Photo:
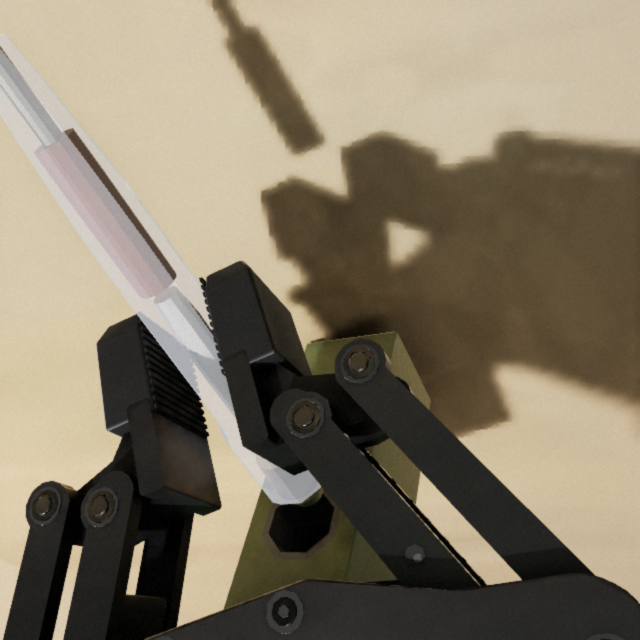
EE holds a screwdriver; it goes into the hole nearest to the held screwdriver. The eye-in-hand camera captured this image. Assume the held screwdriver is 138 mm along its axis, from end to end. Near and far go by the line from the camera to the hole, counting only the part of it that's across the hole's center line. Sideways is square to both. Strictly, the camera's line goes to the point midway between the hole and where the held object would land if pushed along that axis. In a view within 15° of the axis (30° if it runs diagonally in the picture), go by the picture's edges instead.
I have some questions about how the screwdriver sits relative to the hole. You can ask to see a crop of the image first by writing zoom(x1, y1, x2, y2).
zoom(70, 290, 400, 620)
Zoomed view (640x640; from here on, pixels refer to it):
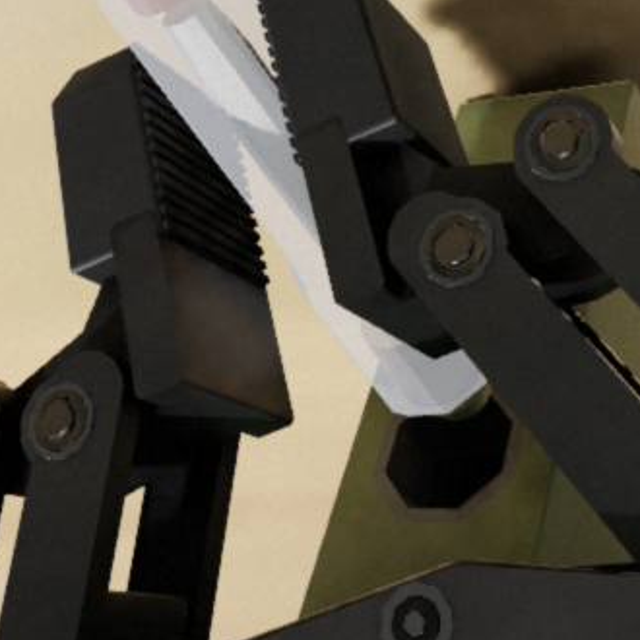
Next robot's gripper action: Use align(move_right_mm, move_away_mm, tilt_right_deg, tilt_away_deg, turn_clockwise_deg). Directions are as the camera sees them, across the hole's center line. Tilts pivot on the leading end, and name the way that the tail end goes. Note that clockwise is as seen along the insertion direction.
align(-4.5, 3.2, -1, -6, 0)
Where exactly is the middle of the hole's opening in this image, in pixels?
[448, 447]
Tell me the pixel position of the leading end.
[466, 399]
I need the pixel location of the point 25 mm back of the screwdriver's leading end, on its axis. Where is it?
[346, 232]
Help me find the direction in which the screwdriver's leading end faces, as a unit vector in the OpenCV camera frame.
[0.44, 0.74, 0.51]
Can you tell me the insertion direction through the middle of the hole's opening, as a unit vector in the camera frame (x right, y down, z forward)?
[0.40, 0.69, 0.60]
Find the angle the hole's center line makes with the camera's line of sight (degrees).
41°
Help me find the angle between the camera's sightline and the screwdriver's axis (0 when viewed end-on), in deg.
48°
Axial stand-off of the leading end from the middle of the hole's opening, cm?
0.8 cm
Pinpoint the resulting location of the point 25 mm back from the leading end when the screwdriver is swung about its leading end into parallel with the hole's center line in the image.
[353, 250]
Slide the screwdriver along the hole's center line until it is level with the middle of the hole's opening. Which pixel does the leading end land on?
[496, 437]
